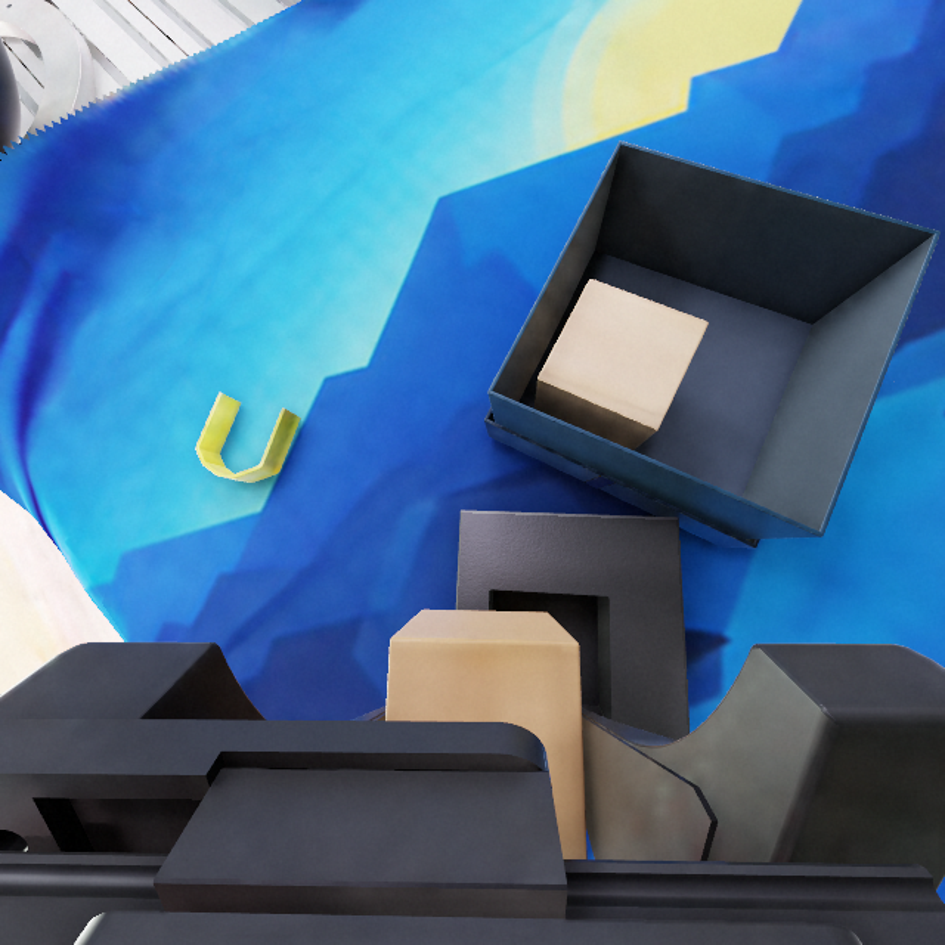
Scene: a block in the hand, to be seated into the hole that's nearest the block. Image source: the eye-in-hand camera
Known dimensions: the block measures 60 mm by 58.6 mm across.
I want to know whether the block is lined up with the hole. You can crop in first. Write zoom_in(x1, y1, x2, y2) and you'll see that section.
zoom_in(250, 485, 710, 945)
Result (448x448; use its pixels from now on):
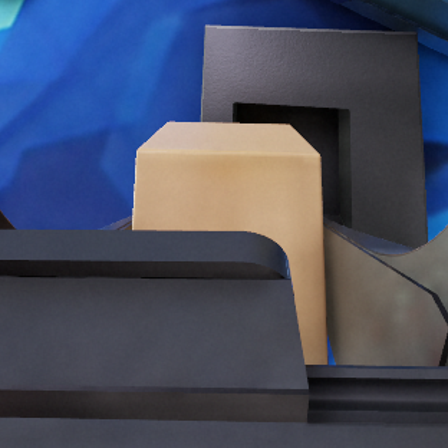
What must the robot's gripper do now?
Swing the block's tail end 5 degrees to the left, pivoting on its leading end. Move the block 29.9 mm to the right and 4.8 mm toward the viewer. Then push it straight in.
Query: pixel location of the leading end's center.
(227, 191)
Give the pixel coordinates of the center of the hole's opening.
(289, 168)
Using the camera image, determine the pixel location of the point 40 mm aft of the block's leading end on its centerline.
(227, 229)
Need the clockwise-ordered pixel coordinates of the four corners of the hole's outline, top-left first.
(233, 102), (349, 109), (352, 241), (228, 228)
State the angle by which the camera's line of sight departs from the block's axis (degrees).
17 degrees
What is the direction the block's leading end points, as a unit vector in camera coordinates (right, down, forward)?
[0.03, 0.20, 0.98]
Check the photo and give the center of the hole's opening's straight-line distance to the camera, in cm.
21.8 cm
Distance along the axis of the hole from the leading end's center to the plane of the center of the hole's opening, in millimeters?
Can't tell exactly from this far: about 6 to 29 mm. A closer look would help.
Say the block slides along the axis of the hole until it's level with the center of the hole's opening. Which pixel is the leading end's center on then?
(232, 174)
